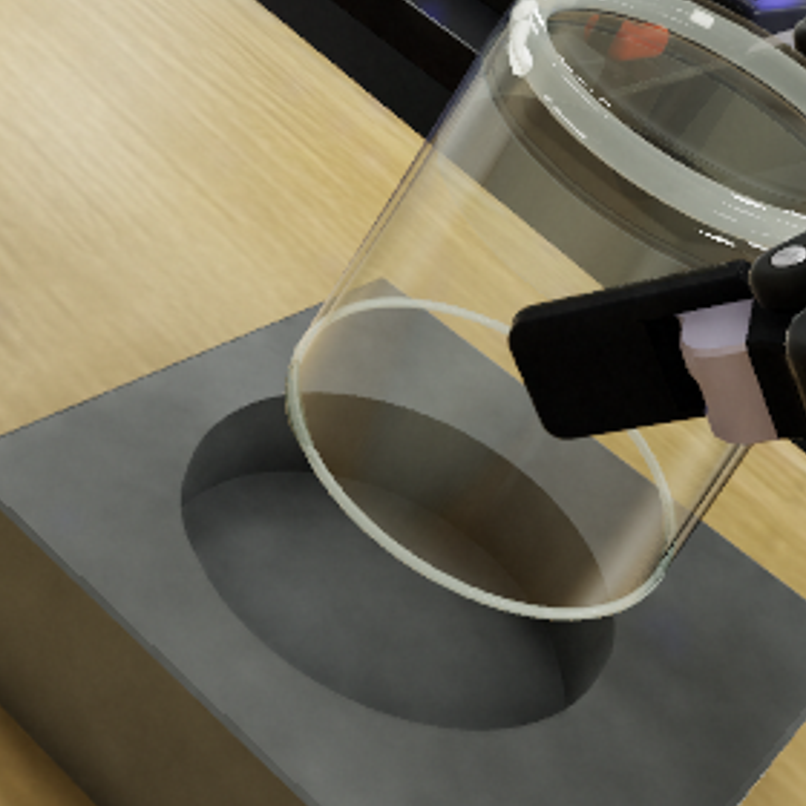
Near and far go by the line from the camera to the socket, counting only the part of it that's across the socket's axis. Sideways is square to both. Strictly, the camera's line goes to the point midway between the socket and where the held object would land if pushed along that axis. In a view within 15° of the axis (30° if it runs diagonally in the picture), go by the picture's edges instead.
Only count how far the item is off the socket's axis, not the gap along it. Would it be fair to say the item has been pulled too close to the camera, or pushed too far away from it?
pushed

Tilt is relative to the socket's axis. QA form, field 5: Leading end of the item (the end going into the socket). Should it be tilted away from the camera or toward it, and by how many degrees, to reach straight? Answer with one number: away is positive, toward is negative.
-2°

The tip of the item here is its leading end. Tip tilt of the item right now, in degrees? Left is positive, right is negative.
+4°

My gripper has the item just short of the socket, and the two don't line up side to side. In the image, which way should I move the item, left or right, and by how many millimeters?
Left, 5.1 mm

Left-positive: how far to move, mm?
5.1 mm
